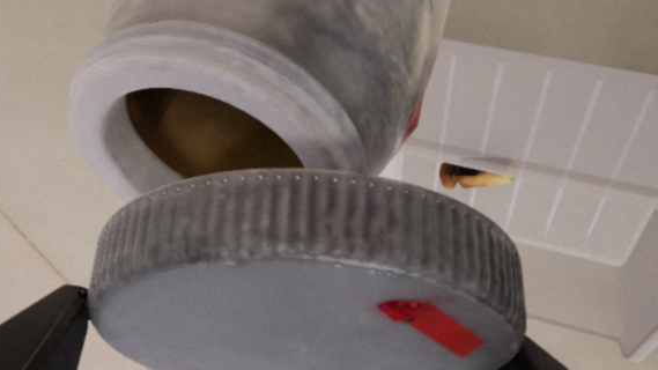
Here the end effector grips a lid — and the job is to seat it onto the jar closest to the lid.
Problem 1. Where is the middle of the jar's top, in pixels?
(202, 174)
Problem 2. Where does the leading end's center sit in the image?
(306, 273)
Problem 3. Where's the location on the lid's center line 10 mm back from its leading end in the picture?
(302, 353)
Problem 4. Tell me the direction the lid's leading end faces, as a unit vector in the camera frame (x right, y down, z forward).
[0.06, -0.85, 0.53]
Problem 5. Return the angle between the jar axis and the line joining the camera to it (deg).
58°
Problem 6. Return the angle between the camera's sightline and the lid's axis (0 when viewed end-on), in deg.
67°
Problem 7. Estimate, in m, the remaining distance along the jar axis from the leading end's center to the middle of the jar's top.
0.012 m
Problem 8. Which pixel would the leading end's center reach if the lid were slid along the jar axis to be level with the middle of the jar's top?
(336, 198)
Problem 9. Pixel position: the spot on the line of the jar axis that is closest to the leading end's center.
(164, 242)
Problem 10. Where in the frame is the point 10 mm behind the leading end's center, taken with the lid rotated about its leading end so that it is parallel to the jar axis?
(278, 344)
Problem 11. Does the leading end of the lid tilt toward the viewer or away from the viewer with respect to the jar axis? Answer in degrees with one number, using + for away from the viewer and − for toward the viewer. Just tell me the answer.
-2
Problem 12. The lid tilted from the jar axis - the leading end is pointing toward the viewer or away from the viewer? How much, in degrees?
Toward, 2°
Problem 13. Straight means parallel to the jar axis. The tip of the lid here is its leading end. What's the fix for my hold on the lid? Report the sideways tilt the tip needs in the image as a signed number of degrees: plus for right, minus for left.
18°
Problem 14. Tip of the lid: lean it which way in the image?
Right
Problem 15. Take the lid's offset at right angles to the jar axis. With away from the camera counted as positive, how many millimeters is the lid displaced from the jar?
-9 mm
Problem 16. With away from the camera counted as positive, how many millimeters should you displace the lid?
9 mm
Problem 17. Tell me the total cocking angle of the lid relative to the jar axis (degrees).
18°
